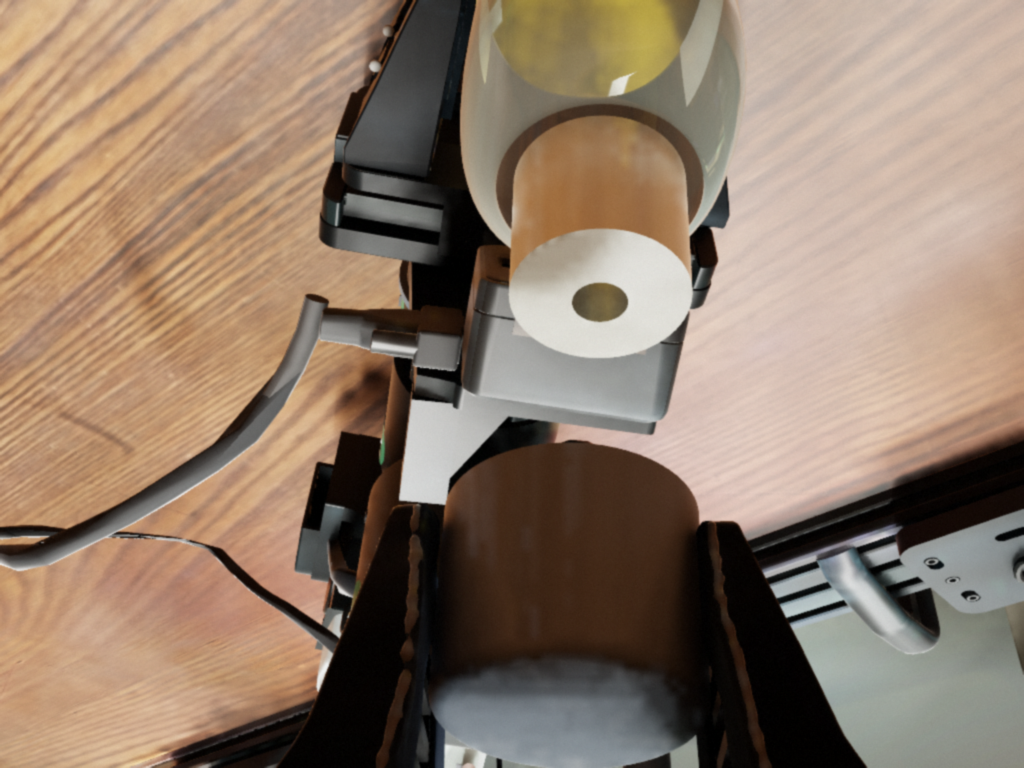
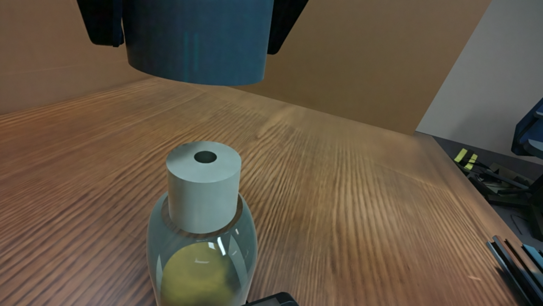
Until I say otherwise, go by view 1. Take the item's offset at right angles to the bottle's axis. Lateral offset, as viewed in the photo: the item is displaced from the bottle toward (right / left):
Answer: Left
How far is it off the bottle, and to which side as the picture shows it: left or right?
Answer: 3.7 mm to the left
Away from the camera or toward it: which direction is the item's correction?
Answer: Toward the camera.
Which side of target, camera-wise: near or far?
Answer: Far.
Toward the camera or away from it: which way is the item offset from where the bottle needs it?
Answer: Away
